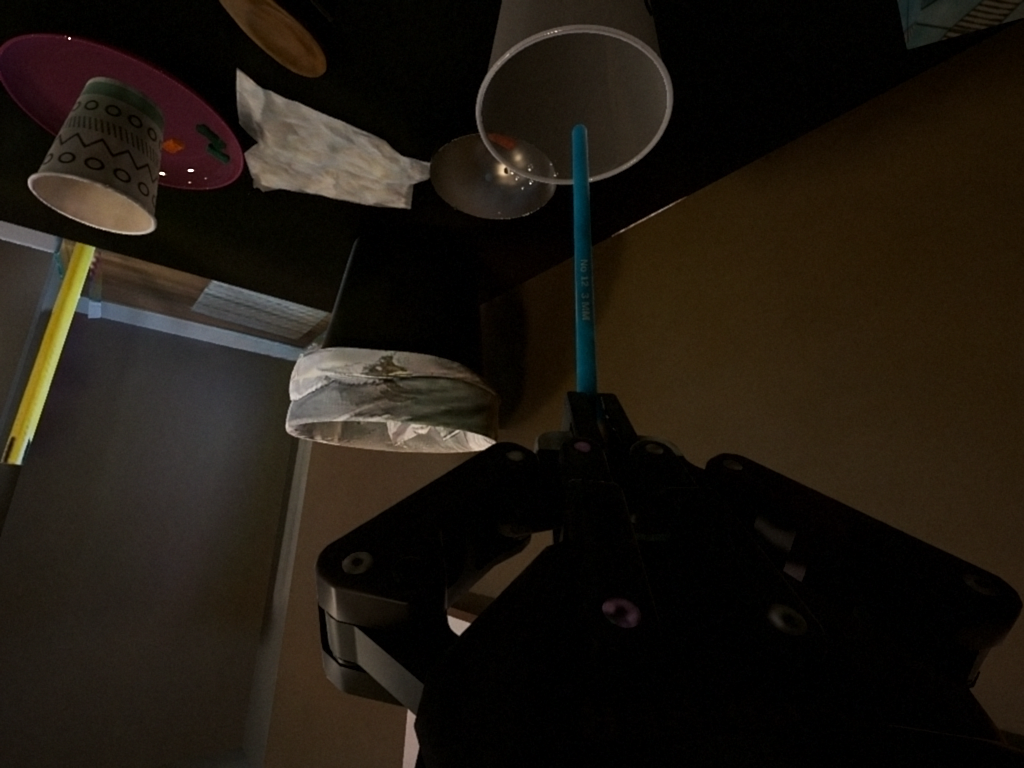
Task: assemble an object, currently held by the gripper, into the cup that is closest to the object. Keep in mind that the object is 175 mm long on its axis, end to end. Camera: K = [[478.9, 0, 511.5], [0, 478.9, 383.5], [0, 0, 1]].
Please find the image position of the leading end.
[579, 130]
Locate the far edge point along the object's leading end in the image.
[579, 136]
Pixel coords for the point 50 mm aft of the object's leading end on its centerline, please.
[581, 200]
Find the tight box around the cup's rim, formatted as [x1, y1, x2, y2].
[481, 33, 667, 182]
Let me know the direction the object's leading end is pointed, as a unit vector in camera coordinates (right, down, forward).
[0.05, -0.89, 0.46]
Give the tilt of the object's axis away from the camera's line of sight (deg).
34.9 degrees
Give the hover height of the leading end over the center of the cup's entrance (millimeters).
5.8 mm
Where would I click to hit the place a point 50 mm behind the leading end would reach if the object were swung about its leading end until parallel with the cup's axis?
[578, 217]
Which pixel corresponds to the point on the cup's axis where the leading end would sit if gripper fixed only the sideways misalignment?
[572, 130]
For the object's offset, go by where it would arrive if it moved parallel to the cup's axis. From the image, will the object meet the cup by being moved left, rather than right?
Yes
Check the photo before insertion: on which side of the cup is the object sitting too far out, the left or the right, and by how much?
The right, 3.8 mm
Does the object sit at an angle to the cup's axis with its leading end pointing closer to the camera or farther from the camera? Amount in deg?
Farther, 12.2 degrees
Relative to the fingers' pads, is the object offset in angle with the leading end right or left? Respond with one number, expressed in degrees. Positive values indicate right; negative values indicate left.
0.8
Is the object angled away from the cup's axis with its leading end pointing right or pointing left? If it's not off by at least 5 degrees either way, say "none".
none
